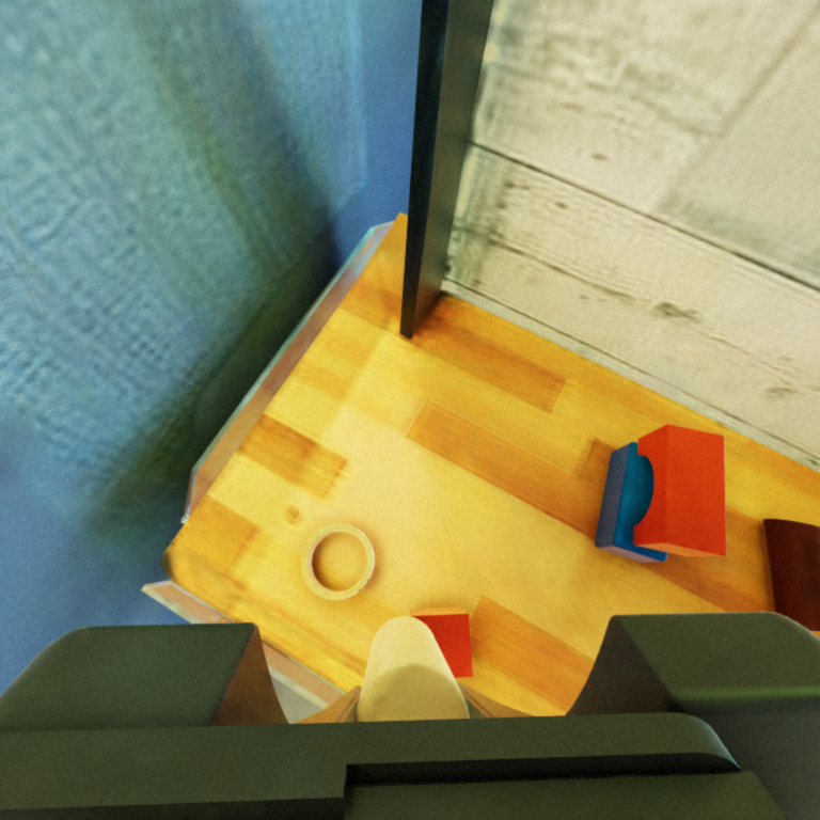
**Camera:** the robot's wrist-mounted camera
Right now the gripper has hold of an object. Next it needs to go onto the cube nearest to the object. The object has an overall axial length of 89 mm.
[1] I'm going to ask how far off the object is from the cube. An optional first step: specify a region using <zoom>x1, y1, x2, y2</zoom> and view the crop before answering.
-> <zoom>310, 570, 540, 800</zoom>
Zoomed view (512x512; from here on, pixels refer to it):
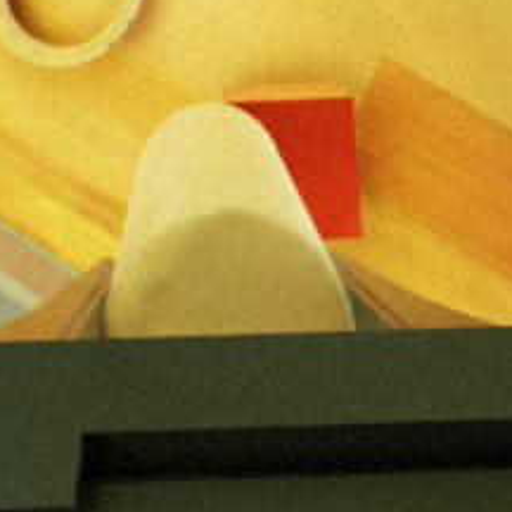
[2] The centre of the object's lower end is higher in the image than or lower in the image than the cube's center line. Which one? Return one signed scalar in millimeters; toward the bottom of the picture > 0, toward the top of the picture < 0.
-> -2.0
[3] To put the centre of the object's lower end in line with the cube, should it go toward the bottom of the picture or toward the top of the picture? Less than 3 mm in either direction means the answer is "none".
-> none
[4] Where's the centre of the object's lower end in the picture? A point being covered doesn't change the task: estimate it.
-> (209, 182)
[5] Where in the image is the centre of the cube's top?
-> (293, 169)
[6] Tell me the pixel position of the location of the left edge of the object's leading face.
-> (135, 182)
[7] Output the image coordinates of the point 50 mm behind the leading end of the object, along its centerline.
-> (217, 254)
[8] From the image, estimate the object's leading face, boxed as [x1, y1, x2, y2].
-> [136, 101, 283, 266]
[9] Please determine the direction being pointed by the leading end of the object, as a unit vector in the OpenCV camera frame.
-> [-0.04, 0.30, 0.95]
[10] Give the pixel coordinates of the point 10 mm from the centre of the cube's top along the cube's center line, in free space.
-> (298, 178)
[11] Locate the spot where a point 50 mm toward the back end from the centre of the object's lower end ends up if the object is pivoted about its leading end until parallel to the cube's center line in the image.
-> (214, 247)
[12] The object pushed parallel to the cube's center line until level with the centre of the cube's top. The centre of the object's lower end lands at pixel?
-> (208, 160)
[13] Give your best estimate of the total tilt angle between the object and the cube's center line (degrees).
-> 1°
